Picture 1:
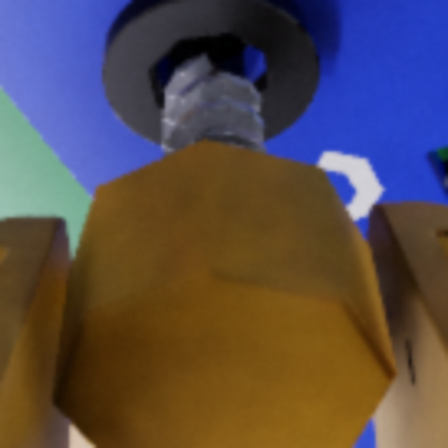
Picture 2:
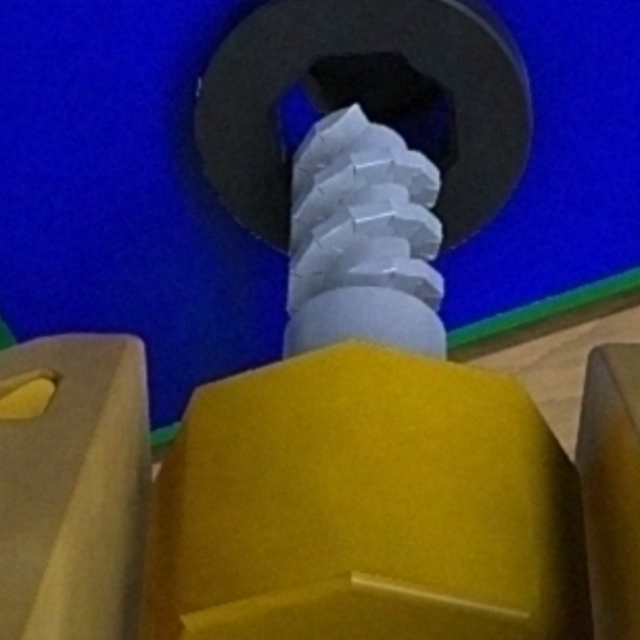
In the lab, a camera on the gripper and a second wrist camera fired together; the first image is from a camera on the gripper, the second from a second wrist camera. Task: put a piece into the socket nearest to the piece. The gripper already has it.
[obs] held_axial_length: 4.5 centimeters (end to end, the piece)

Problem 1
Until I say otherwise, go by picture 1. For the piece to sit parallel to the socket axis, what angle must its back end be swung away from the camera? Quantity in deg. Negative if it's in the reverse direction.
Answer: 12

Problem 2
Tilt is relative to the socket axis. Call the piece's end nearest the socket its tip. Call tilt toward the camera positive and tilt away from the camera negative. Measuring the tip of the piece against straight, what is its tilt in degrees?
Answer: -12°

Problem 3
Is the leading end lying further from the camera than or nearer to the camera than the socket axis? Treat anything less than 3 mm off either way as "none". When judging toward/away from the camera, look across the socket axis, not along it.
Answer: none
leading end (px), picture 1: [211, 90]
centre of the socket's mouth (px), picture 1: [211, 80]
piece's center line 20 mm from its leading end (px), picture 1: [216, 202]
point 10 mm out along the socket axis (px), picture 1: [215, 145]
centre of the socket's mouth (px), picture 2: [364, 134]
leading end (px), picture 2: [365, 152]
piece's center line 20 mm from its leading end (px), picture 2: [364, 369]
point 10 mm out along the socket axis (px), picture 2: [363, 211]
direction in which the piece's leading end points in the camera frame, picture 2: [0.01, -0.77, 0.63]
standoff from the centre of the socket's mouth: 2 mm
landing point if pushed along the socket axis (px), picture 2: [365, 137]
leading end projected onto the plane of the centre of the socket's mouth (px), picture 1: [210, 78]
